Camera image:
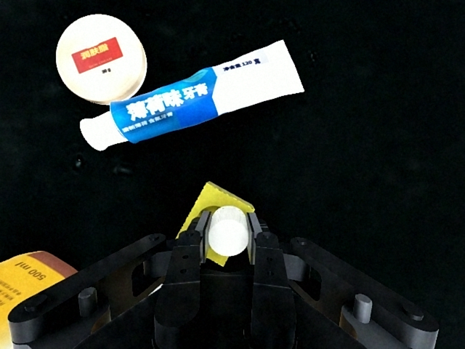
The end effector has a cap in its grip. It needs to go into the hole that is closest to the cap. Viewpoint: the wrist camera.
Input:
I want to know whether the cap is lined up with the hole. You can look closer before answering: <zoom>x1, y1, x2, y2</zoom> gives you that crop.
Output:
<zoom>170, 180, 280, 290</zoom>
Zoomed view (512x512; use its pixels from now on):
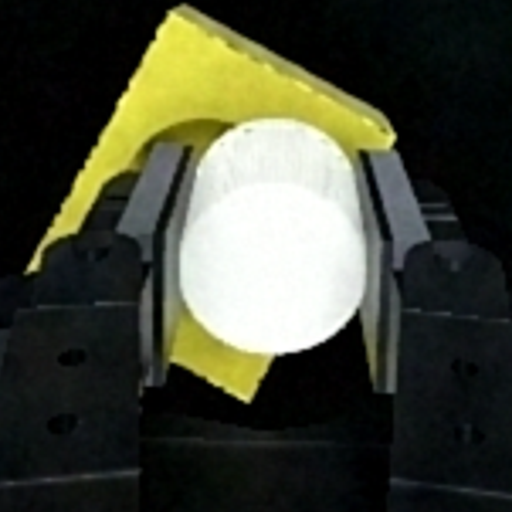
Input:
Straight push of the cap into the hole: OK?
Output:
Not yet. Swing the cap's rear end 3° left and 12° toward the camera, pivoting on its leading end. Shift the cap 12.3 mm left and 5.7 mm away from the camera. Then guide it straight in.
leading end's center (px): [275, 194]
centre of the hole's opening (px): [203, 202]
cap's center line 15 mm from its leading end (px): [274, 238]
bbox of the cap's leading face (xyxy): [193, 118, 356, 267]
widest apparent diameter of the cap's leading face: 164 px
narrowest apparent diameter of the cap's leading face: 149 px
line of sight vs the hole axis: 16°
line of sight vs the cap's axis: 27°
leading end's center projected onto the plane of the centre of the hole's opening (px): [275, 186]
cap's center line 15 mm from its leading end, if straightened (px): [273, 219]
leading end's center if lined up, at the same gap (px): [200, 211]
